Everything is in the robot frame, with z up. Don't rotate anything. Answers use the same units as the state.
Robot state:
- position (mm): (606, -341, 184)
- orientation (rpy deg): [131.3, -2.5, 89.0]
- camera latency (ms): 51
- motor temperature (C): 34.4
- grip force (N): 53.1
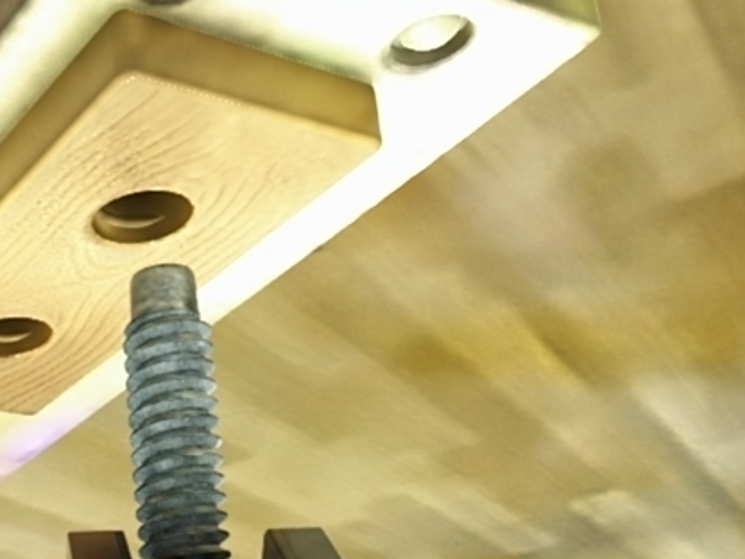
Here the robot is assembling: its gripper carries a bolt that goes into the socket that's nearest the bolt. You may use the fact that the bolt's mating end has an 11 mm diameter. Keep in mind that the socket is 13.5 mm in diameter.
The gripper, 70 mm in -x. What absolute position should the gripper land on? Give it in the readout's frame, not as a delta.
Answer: (536, -341, 184)

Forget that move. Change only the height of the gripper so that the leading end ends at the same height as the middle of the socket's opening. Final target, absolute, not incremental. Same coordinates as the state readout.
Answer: (606, -341, 173)
